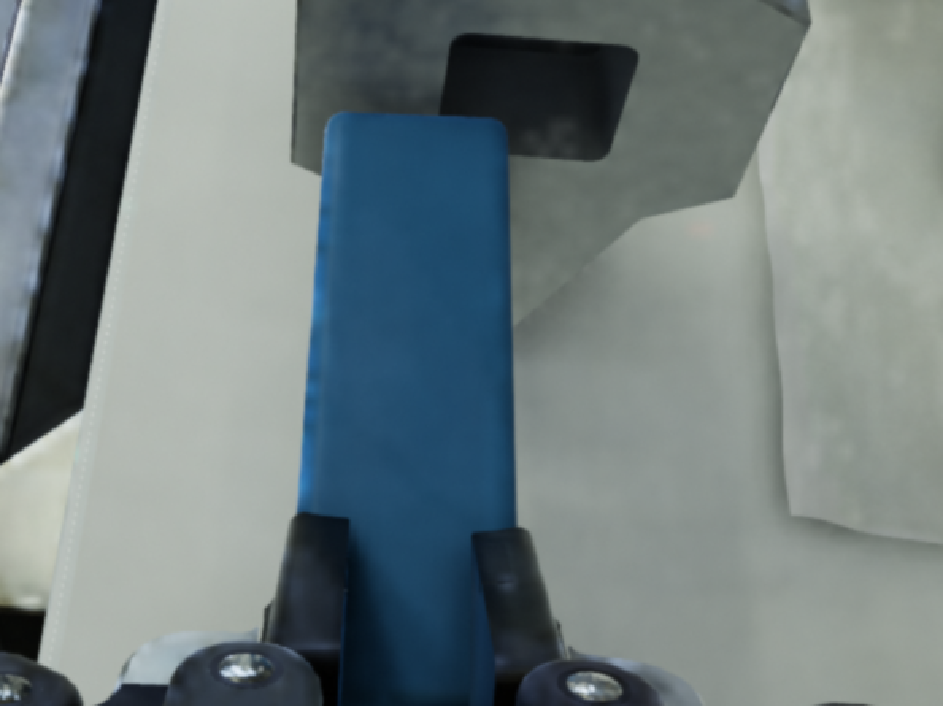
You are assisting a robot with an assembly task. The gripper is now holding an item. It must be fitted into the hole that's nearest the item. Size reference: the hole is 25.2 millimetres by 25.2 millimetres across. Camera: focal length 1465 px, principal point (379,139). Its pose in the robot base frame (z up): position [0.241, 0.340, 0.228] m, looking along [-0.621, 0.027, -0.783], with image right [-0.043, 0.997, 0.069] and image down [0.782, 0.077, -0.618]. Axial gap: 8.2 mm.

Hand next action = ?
Turn the item 3° clockwise, as seen from its back end. Shift the item 16.3 mm to the right and 3.6 mm toward the viewer. Then guide it straight in.

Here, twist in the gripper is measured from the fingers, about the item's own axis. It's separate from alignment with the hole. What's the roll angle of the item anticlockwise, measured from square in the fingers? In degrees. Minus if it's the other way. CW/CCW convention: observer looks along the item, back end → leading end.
1

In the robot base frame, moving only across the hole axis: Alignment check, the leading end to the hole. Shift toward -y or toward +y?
+y

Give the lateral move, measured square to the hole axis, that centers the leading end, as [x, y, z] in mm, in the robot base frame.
[0.0, 15.8, 5.4]

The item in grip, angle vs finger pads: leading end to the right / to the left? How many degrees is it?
1° left

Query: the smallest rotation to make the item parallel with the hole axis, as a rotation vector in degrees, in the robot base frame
[0, 0, 0]
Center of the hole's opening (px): (533,100)
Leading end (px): (414,162)
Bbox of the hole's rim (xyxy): [433, 31, 642, 162]
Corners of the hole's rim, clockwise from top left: (452,31), (642,47), (606,162), (433,149)
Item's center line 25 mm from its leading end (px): (409,318)
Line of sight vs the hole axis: 50°
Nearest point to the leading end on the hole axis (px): (534,146)
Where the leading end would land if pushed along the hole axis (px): (415,116)
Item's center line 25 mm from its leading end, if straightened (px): (408,318)
